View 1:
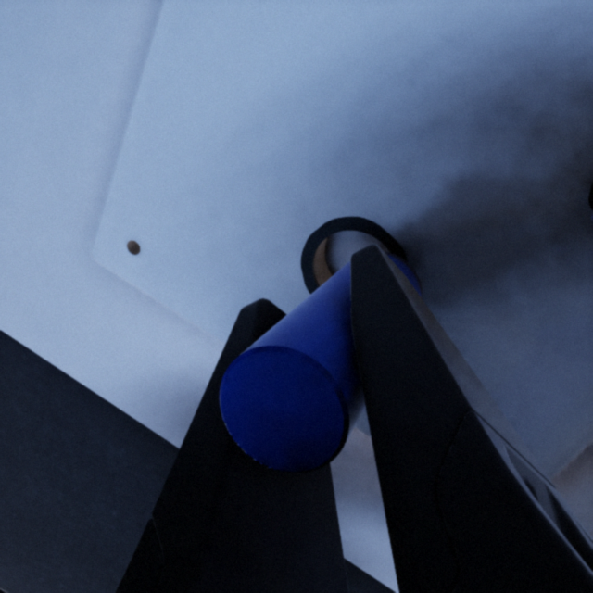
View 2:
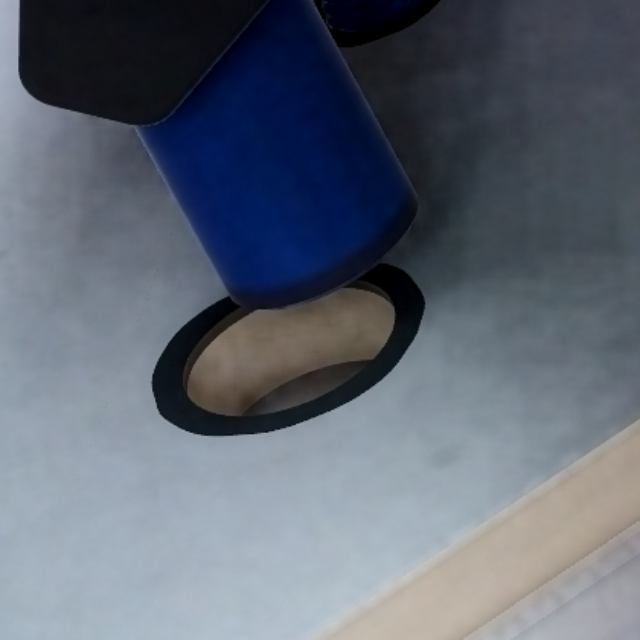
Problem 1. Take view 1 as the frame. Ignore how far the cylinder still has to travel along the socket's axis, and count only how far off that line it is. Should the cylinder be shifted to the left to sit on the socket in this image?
Yes
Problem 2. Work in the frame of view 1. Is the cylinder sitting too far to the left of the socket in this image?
No
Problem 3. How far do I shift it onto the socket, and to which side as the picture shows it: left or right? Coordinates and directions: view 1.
6 mm to the left
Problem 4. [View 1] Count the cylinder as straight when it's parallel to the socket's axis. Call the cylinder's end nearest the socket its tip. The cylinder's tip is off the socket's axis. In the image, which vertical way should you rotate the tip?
Up
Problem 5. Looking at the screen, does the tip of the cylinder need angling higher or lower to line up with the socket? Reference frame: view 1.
Higher
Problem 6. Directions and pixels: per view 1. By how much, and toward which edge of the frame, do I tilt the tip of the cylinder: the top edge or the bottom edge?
8° toward the top edge
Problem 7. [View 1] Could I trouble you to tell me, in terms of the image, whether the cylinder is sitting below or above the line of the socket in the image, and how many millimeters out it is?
Below, 1 mm
